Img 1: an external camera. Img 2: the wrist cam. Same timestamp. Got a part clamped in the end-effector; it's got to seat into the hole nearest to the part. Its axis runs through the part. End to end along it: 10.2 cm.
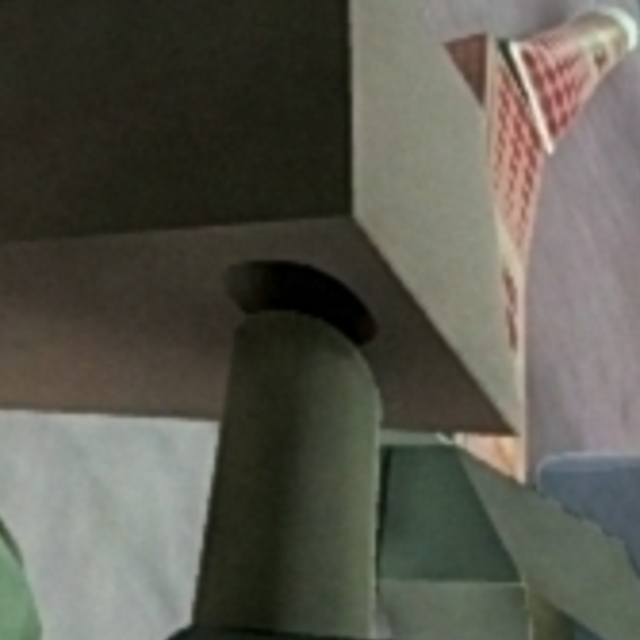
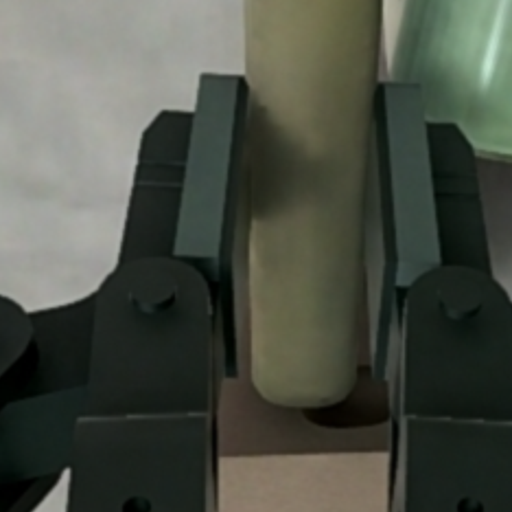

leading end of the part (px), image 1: [306, 355]
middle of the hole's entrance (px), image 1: [298, 304]
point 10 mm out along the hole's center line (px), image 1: [296, 386]
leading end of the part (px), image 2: [304, 380]
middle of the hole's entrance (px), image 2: [353, 396]
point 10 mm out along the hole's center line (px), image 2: [348, 356]
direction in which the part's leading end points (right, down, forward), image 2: [-0.10, 0.69, 0.72]
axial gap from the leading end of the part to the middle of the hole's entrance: 1.4 mm
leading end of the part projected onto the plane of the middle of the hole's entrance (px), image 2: [305, 385]
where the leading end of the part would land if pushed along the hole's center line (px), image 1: [306, 344]
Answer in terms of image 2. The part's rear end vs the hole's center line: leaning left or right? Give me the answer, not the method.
right
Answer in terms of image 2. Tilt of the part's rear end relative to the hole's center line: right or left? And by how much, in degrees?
right, 7°
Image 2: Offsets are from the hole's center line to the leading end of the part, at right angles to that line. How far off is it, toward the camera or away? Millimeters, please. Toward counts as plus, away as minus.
-3.9 mm
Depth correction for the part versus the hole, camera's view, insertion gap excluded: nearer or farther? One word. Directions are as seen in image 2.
nearer
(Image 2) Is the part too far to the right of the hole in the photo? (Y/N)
N
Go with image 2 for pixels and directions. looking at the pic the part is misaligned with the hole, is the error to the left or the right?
to the left
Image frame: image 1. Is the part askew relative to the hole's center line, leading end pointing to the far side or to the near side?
far side
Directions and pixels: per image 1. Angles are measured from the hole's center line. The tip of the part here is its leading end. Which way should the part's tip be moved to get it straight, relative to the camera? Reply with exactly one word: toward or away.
toward
